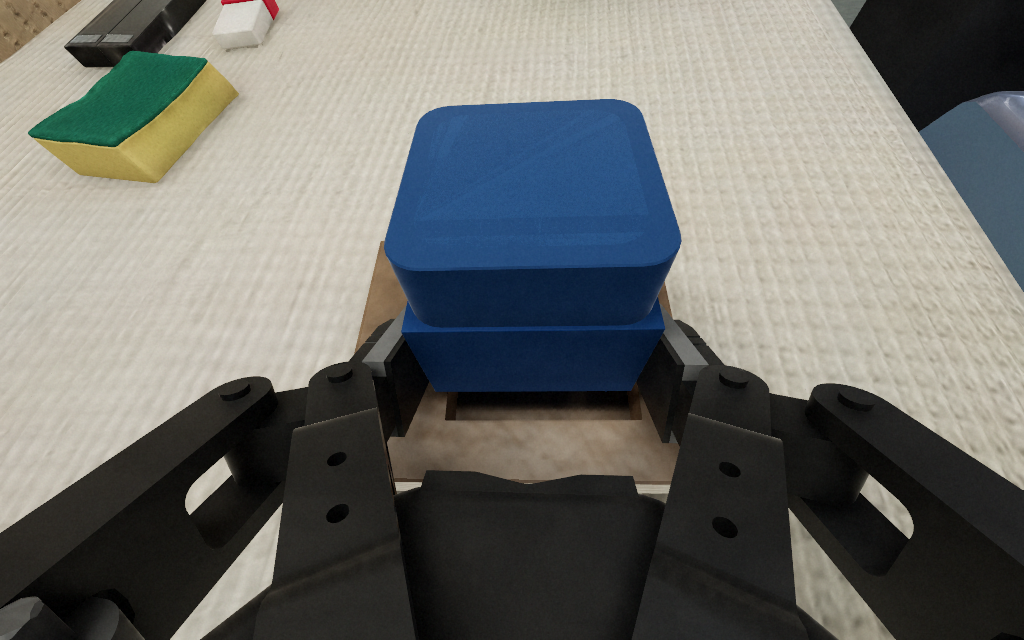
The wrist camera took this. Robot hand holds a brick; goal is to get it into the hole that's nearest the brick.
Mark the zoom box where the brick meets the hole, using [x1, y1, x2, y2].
[380, 110, 750, 480]
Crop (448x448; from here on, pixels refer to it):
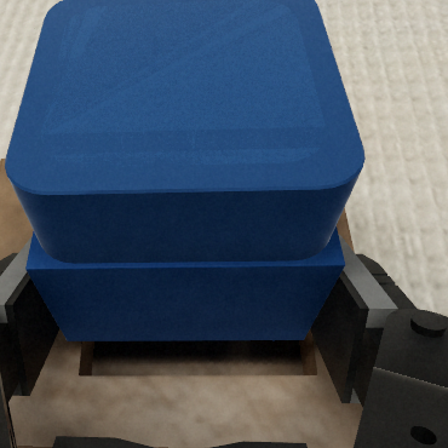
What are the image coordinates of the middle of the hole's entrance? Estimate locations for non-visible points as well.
(193, 269)
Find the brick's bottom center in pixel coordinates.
(182, 242)
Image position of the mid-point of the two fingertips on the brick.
(184, 269)
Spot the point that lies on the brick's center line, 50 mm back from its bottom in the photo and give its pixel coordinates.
(181, 107)
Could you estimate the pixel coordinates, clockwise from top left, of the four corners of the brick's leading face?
(89, 168), (275, 163), (305, 340), (66, 341)
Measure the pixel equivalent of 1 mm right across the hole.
3.3
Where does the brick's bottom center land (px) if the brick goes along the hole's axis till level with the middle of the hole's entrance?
(183, 248)
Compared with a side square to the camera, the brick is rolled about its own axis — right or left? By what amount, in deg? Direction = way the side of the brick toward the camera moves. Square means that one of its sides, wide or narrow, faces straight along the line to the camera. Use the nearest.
right, 0.1 deg
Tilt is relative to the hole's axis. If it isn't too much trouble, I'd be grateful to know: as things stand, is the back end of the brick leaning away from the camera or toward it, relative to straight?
Away
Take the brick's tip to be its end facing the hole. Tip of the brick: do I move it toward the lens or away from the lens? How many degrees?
Away from the lens, 4.3°
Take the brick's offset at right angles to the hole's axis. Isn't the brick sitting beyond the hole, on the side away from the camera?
Yes
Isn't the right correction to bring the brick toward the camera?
Yes
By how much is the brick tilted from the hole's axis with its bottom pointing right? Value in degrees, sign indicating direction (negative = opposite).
-1.1
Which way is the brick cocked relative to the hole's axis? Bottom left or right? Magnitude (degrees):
left, 1.1 deg
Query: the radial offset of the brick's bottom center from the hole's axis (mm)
7.8 mm
